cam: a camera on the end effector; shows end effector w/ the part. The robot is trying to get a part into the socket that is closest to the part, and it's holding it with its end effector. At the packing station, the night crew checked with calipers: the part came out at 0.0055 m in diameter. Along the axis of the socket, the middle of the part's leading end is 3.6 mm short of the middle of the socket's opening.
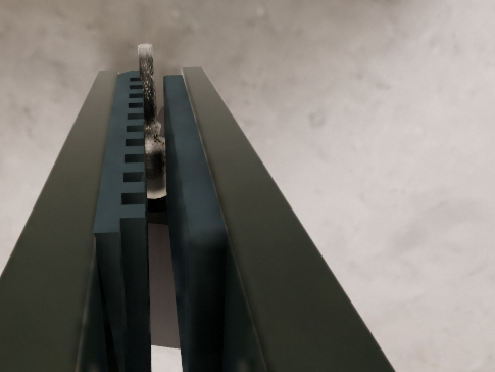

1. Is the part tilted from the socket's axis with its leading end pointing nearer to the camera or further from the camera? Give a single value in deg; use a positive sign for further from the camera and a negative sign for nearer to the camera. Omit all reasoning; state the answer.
+5

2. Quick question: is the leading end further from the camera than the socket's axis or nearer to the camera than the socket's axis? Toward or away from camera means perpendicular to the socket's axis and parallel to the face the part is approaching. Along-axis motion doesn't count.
Nearer

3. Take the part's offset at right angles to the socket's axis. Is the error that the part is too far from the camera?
No

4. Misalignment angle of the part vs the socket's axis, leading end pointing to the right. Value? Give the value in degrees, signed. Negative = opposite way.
+3

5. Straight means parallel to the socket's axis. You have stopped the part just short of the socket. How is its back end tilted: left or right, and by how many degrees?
Left, 3°
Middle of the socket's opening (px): (153, 203)
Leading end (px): (154, 193)
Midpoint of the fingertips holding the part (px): (152, 138)
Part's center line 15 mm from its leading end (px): (149, 115)
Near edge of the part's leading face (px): (154, 202)
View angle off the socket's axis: 60 degrees
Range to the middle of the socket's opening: 9.2 cm
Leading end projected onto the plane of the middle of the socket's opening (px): (154, 211)
